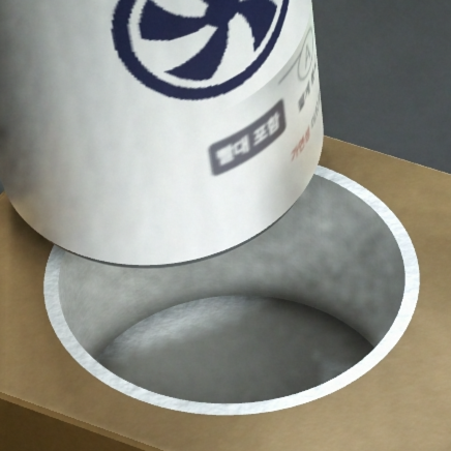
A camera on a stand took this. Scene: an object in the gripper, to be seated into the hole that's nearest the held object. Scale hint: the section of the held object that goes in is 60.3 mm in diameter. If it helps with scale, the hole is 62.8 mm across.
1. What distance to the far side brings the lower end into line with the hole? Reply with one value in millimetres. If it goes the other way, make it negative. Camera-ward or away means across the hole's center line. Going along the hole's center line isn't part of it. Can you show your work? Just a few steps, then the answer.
Lower end at (162, 149), hole at (232, 275)
Gap along the axis ≈ 8.9 mm
Pushed straight in, it lands at (165, 185)
Its miss has a component of 93.5 px to the far side
Scale that way ≈ 3.69 px/mm
Offset = 93.5 / 3.69 = 25.3 mm
Final answer: -25.3
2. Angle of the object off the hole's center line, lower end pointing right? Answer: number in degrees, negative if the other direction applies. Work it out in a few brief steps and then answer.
Lower end at (162, 149)
30 mm back along its center line: (142, 34)
If it were straight, that would be at (153, 21)
The difference has a component of 12.0 px left
At about 5.71 px/mm, that's 12.0 / 5.71 = 2.1 mm
Its back end leans asin(2.1 / 30) = 4° that way, so its lower end points right
Final answer: 4
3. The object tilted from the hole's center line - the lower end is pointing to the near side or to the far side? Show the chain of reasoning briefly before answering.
If it were straight, the object would be seen about 49° from end-on
It's seen about 43° from end-on
Its back end leans 49 - 43 = 6° to the near side, so its lower end points to the far side
Final answer: Far side
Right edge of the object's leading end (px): (318, 134)
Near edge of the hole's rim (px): (241, 403)
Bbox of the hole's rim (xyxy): [58, 161, 404, 403]
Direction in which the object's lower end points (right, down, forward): [0.04, 0.62, 0.78]
